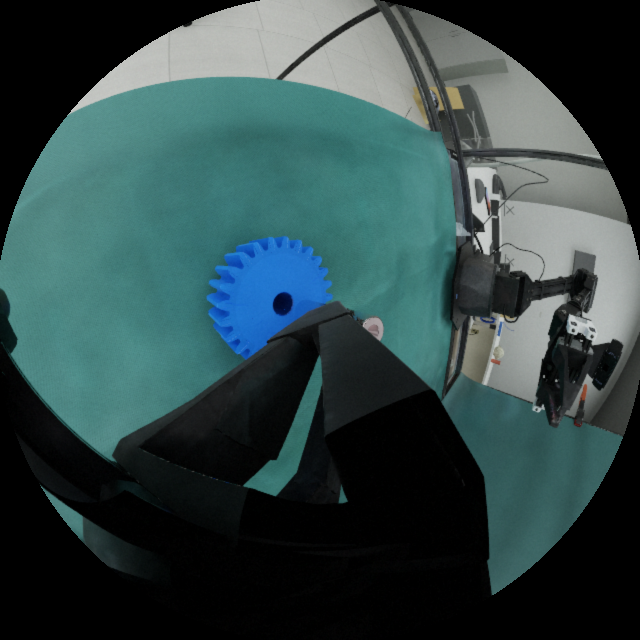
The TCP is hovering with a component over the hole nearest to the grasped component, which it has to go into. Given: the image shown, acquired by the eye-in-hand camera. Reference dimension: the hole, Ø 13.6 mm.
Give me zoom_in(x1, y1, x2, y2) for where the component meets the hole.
zoom_in(240, 250, 340, 350)
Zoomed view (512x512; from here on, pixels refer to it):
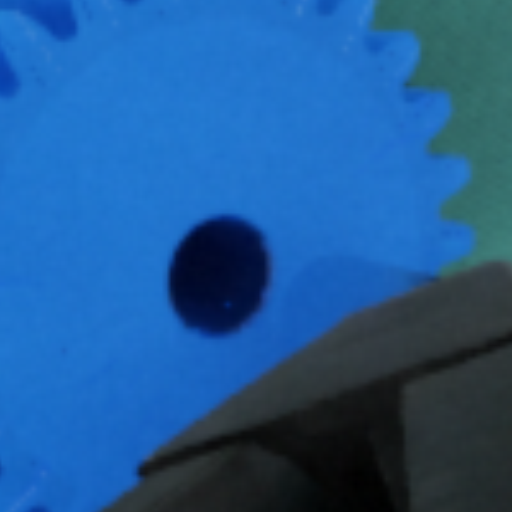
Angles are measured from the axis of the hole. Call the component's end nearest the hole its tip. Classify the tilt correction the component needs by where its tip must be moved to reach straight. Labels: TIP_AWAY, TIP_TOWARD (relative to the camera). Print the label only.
TIP_TOWARD
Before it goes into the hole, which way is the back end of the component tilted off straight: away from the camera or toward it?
The back end is tilted 8° toward the camera.
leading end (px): (330, 311)
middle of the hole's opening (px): (222, 277)
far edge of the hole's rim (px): (267, 292)
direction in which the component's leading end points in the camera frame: [-0.53, -0.19, 0.83]
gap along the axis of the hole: 22 mm
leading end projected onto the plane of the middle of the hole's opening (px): (222, 275)
